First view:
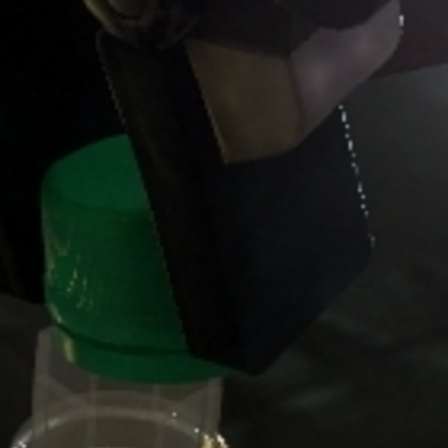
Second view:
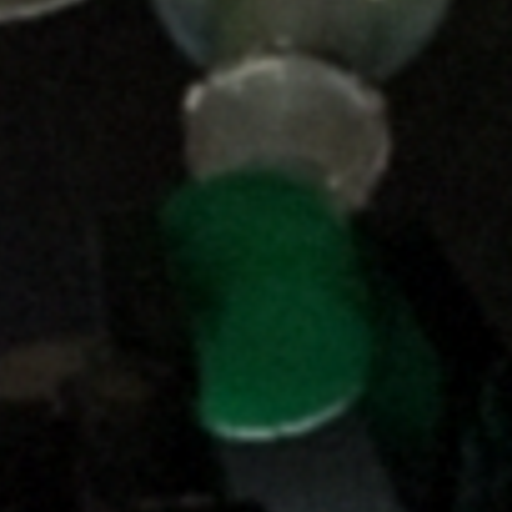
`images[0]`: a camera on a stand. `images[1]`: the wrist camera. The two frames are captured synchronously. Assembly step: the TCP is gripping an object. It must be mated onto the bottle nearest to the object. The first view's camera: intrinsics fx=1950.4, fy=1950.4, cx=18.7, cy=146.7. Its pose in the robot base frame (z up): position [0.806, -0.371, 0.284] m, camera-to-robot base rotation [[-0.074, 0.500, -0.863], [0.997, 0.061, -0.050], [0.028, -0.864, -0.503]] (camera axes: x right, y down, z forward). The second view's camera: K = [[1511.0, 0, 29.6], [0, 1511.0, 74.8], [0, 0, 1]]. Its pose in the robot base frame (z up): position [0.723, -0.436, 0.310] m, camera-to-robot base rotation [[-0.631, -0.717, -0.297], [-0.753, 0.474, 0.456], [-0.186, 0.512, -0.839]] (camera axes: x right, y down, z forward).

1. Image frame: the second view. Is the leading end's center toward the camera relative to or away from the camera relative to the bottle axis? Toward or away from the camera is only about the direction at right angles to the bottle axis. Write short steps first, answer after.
The second view: leading end at (243, 250), bottle at (278, 213)
The first view: leading end at (175, 329), bottle at (128, 360)
Let g be the gap along the axis, d the offset away from the second view's camera, and s the offset to the right in the second view
s ≈ -3.7 mm
In the second view it looks 4.8 mm out along the axis: 0.59 g + 0.81 d + 0.01 s = 4.8
In the first view it looks 3.5 mm out along the axis: 0.81 g + 0.46 d + 0.37 s = 3.5
Solving: g = 4.5 mm, d = 2.7 mm
Answer: Away
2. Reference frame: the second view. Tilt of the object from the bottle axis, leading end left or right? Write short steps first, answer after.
Leading end at (243, 250)
10 mm back along its center line: (255, 308)
If it were straight, that would be at (237, 304)
The difference has a component of 18.7 px right
At about 8.94 px/mm, that's 18.7 / 8.94 = 2.1 mm
Its back end leans asin(2.1 / 10) = 12° that way, so its leading end points left
Answer: Left
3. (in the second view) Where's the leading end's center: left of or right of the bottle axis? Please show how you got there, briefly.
Leading end at (243, 250), bottle at (278, 213)
Gap along the axis ≈ 4.4 mm
Pushed straight on, it lands at (245, 228)
Its miss has a component of 30.9 px left
Scale that way ≈ 8.4 px/mm
Offset = 30.9 / 8.4 = 3.7 mm
Answer: Left
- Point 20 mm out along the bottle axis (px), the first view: (139, 199)
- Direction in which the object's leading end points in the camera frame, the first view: [0.10, 0.93, 0.34]
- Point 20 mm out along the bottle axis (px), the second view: (269, 321)
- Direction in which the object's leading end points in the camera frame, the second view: [-0.02, -0.55, 0.83]
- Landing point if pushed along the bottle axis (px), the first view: (172, 364)
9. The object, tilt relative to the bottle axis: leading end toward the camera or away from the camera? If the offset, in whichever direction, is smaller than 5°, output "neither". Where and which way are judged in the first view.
Toward
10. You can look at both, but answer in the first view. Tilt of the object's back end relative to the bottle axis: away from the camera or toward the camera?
Away
